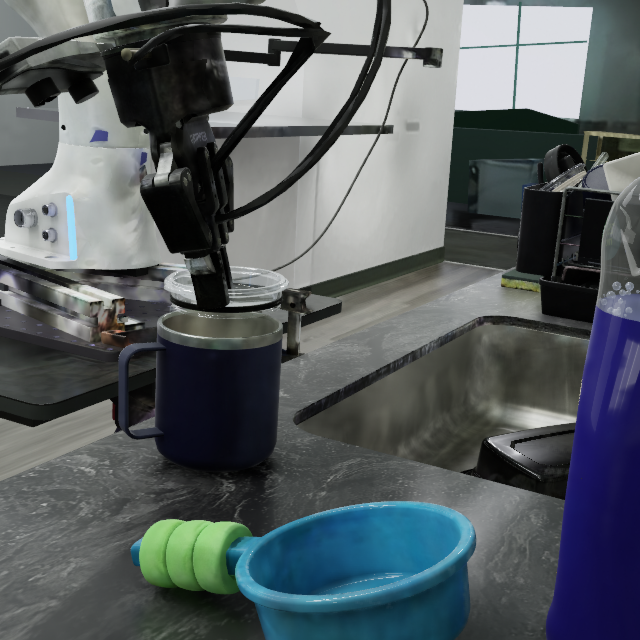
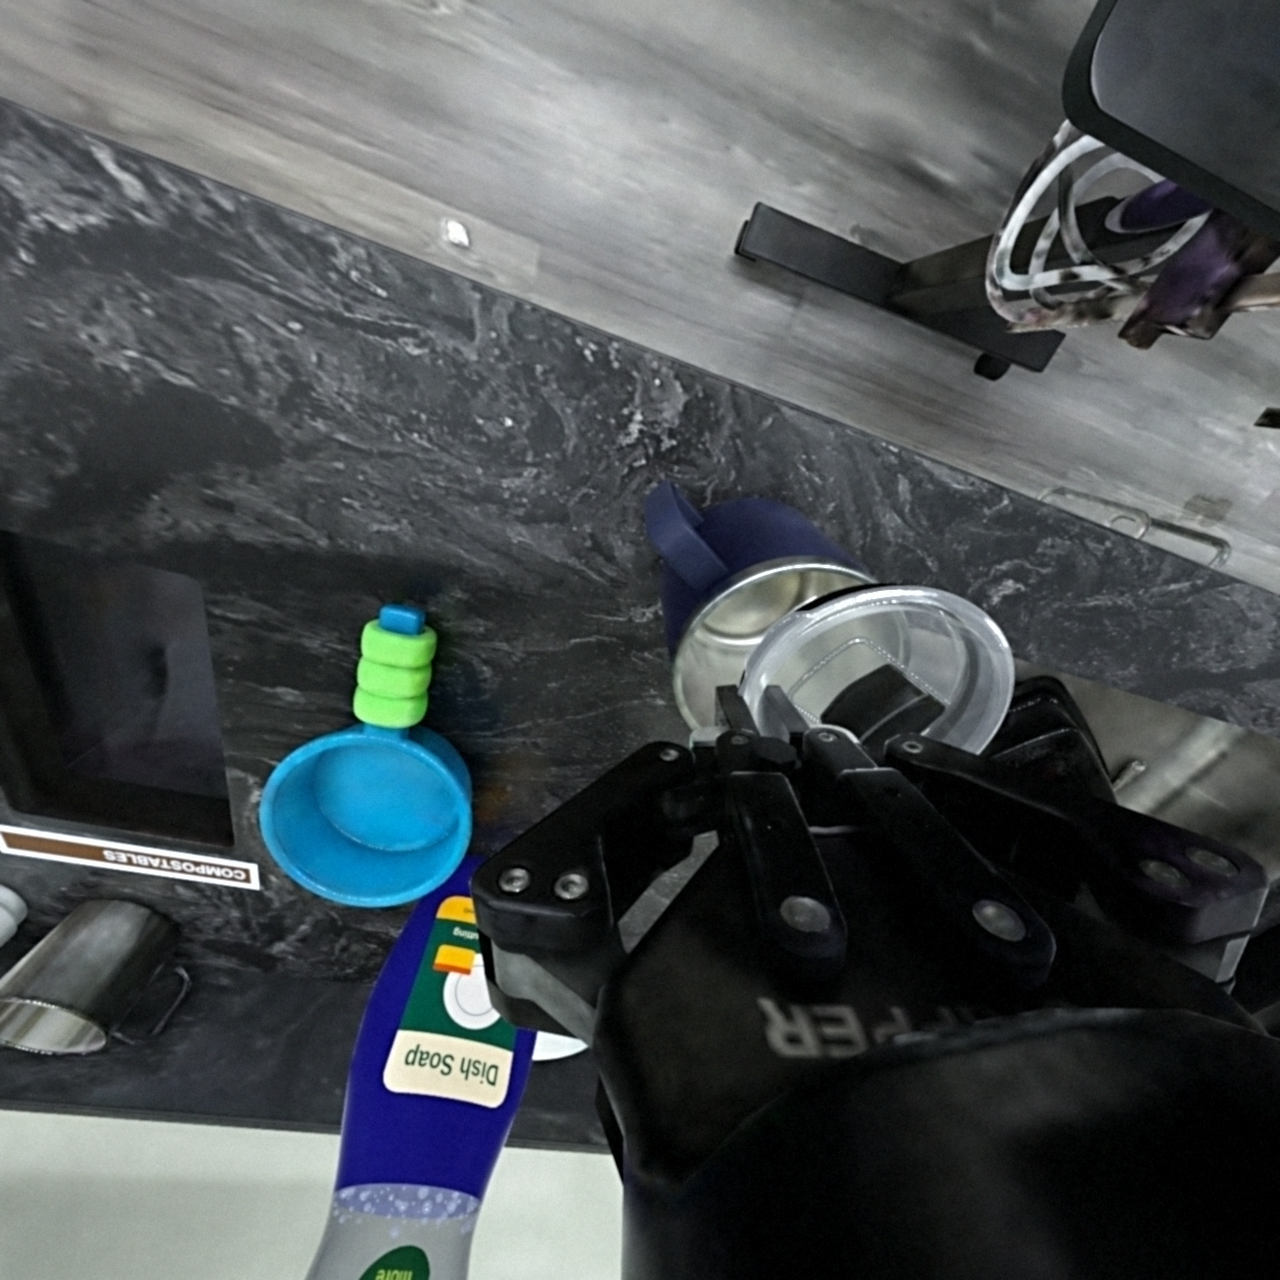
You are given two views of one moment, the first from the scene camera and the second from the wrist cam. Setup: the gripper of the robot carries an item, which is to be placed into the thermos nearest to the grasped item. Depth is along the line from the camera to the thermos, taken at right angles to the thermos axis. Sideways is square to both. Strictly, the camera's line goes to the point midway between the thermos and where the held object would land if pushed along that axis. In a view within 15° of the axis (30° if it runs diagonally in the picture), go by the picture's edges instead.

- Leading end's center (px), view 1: (226, 307)
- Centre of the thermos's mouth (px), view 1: (220, 322)
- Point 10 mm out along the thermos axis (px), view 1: (221, 308)
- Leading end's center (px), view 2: (847, 681)
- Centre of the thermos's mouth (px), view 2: (791, 675)
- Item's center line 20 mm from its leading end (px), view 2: (870, 715)
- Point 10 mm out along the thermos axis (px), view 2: (799, 690)
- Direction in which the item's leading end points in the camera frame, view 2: [-0.01, -0.47, 0.88]
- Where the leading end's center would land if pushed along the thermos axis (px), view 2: (840, 671)
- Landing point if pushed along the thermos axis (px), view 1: (226, 316)
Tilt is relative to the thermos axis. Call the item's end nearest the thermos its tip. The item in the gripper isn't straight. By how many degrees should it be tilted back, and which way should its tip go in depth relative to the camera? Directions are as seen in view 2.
2°, tip toward the camera
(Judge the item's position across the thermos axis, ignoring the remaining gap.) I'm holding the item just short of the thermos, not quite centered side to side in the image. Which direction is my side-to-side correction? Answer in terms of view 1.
Leftward.
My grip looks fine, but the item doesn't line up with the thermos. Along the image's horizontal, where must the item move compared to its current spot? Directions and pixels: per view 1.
To the left of it.
